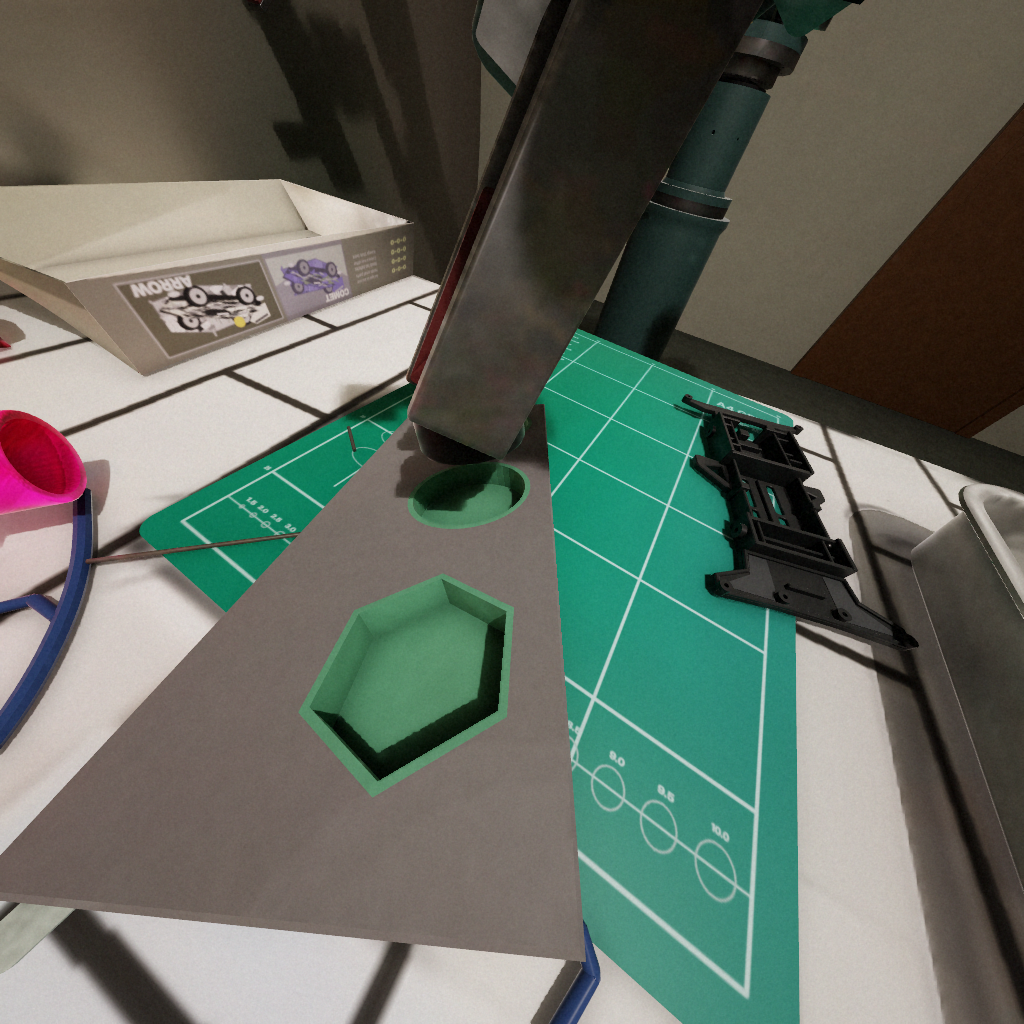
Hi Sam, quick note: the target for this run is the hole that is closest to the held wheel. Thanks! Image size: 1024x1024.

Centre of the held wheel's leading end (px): (473, 442)
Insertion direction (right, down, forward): [0.10, 0.81, 0.58]
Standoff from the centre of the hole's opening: 12 mm
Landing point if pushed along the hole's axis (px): (482, 487)
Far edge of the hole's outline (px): (465, 465)
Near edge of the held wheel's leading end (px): (479, 464)
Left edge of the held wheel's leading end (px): (421, 451)
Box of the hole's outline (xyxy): [413, 463, 524, 525]
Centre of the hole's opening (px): (469, 490)
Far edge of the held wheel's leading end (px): (469, 425)
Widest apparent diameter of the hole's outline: 114 px
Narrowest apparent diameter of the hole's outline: 58 px
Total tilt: 1°
